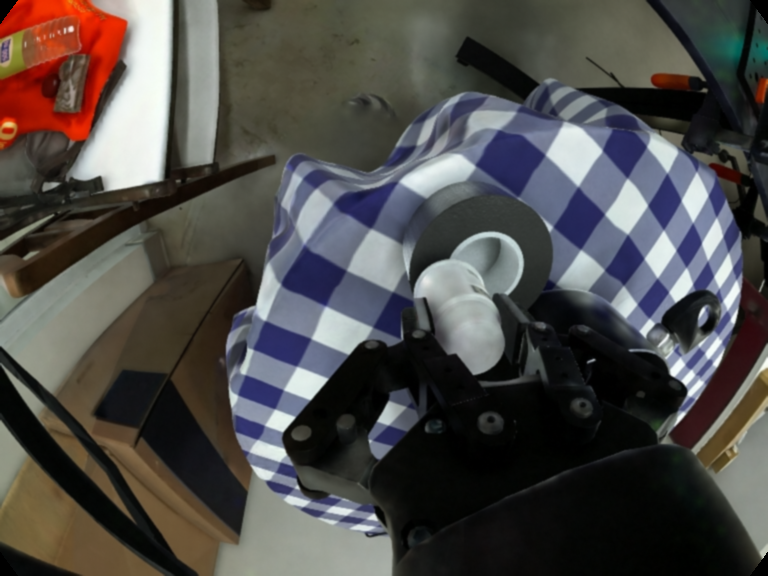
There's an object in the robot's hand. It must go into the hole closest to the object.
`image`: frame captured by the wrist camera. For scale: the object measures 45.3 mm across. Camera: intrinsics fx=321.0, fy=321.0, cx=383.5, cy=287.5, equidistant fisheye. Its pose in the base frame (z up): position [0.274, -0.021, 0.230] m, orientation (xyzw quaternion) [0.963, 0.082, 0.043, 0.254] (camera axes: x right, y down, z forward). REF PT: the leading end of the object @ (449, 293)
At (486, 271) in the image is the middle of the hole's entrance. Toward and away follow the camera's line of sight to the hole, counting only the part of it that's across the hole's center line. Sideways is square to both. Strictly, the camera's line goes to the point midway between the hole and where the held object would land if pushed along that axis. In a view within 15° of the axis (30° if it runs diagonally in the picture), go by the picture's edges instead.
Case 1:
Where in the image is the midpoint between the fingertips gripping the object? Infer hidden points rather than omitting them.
(458, 310)

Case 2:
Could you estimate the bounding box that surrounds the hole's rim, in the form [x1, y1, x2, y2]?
[451, 237, 518, 301]

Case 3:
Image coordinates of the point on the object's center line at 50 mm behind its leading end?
(466, 329)

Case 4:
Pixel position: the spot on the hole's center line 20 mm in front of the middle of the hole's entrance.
(495, 285)

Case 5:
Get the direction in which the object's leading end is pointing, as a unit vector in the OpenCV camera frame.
[0.02, -0.34, 0.94]

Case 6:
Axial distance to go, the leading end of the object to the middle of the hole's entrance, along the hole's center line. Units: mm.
16 mm

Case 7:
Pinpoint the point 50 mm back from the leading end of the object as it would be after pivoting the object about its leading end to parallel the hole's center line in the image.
(469, 344)

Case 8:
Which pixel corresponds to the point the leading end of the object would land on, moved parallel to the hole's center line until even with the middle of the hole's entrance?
(444, 281)

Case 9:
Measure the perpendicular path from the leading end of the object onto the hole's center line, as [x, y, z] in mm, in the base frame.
[27.3, 12.5, 0.0]

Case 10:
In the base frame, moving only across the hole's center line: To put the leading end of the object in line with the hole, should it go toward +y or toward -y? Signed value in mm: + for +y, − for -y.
+13

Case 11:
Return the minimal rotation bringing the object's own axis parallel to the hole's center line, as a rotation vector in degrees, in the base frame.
[9, 5, 0]

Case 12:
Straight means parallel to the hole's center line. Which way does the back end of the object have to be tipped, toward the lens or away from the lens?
Away from the lens

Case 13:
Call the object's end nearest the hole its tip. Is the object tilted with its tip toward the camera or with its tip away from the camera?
It's tilted 10° with its tip away from the camera.

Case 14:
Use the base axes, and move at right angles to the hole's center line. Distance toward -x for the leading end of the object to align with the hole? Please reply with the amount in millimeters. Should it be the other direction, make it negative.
-27

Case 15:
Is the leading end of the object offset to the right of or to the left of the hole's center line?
Left

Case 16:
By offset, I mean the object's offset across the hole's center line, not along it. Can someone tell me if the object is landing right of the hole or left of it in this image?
It's landing left of it.
